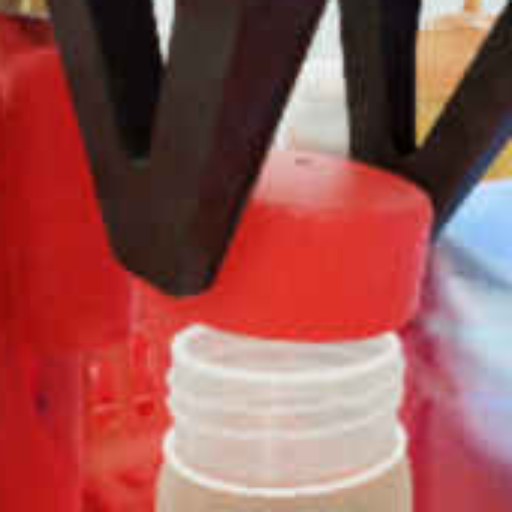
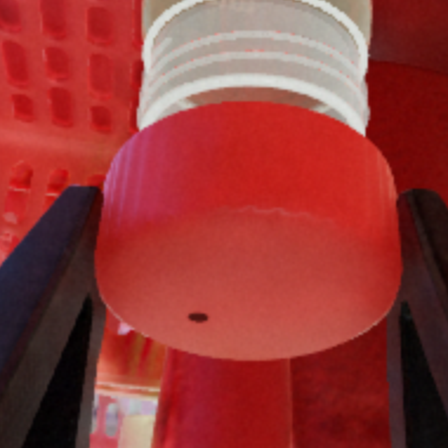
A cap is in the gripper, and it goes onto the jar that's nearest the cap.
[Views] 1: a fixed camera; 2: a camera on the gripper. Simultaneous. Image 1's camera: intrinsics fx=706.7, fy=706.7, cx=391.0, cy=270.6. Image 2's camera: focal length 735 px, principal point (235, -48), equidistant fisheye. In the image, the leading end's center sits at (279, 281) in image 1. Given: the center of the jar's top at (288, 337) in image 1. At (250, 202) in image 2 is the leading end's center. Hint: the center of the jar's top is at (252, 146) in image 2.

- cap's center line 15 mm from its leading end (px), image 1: (292, 185)
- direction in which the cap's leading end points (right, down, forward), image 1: [-0.18, 0.93, 0.31]
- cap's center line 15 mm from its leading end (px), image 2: (247, 288)
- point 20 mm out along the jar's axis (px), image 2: (247, 269)
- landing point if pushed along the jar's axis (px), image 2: (251, 154)
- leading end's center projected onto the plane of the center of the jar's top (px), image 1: (278, 334)
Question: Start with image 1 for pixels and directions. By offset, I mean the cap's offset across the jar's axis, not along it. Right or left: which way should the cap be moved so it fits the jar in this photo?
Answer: right
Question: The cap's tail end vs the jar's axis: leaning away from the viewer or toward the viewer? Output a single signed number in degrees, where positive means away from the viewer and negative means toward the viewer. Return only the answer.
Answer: -9
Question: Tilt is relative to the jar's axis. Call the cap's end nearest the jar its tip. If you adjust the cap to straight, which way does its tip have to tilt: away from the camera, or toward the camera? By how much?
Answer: Toward the camera, 9 degrees
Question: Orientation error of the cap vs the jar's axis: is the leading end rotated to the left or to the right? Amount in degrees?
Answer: left, 7°
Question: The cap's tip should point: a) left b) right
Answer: b
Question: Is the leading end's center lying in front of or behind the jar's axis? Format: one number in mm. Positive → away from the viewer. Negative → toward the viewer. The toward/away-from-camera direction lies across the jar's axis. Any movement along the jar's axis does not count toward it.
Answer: 1.8
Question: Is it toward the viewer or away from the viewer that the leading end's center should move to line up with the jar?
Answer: toward
